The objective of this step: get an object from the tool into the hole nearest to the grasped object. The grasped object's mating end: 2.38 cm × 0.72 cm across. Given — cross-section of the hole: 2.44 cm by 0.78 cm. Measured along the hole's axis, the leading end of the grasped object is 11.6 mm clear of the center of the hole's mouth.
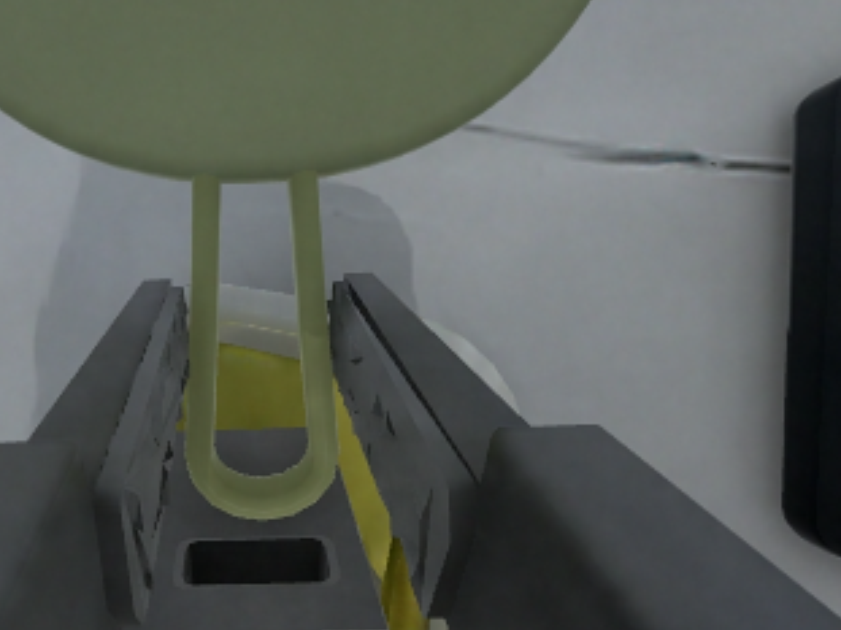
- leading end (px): (263, 510)
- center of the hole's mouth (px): (255, 560)
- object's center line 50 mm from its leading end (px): (253, 195)
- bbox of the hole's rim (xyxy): [180, 537, 332, 585]
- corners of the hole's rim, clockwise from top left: (186, 541), (323, 537), (332, 582), (180, 585)
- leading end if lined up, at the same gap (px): (253, 507)
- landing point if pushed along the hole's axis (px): (264, 564)
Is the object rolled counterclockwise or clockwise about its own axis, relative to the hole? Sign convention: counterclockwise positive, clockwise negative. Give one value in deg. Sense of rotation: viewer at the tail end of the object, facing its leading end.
0
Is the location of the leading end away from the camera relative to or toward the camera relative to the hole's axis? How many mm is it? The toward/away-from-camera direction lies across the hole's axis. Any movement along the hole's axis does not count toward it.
toward, 0.6 mm
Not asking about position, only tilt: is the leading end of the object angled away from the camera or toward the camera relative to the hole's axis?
toward
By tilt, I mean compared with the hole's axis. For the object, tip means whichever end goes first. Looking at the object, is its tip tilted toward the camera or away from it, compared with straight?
toward
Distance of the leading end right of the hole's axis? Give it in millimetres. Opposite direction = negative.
+1.5
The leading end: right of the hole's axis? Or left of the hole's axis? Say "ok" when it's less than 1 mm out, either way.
right
